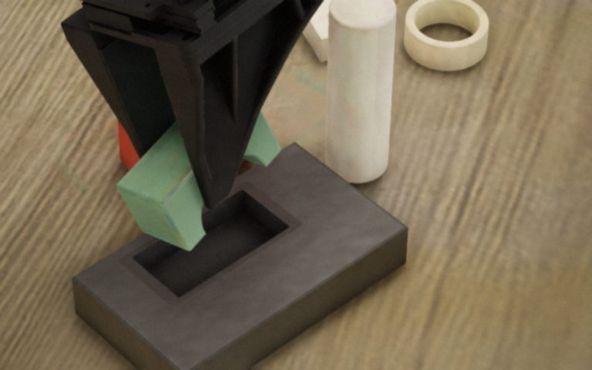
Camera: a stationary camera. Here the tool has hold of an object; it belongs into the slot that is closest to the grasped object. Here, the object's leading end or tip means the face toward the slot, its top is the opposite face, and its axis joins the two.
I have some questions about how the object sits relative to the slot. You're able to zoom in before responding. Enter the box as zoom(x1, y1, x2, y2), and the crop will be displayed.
zoom(110, 50, 390, 330)
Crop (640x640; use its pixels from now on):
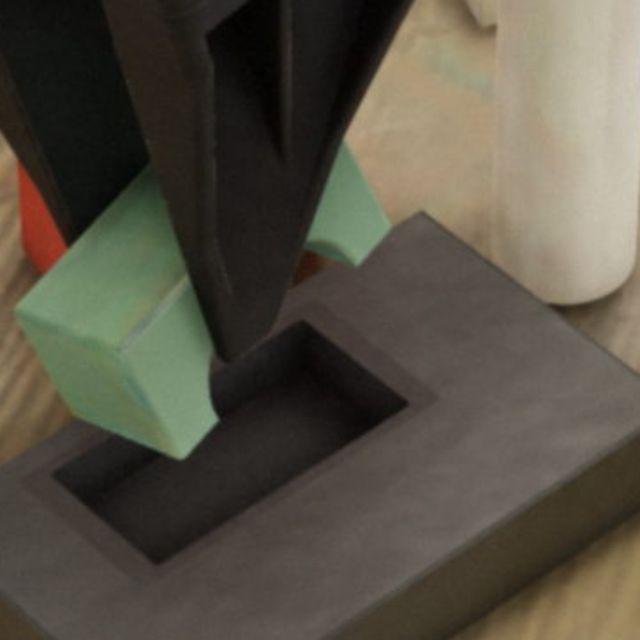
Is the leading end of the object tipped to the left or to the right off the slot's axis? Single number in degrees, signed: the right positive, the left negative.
21.3
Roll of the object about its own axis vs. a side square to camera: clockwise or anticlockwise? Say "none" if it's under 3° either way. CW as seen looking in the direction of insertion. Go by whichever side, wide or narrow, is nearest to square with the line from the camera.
anticlockwise
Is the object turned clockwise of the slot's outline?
No.
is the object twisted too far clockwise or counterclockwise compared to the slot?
counterclockwise
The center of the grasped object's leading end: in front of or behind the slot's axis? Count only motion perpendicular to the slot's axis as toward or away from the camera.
behind
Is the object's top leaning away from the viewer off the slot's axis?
yes
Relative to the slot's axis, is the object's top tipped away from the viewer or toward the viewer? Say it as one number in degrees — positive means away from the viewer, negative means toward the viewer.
1.5
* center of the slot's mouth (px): (231,439)
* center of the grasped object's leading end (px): (233,322)
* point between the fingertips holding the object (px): (186,321)
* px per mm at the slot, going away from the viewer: 3.9
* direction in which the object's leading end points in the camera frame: [0.36, 0.68, 0.64]
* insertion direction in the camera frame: [-0.01, 0.72, 0.69]
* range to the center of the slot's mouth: 85.0 cm
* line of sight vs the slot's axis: 44.4°
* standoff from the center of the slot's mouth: 28.9 mm
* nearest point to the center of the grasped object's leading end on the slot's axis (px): (228,327)
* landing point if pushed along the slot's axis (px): (236,434)
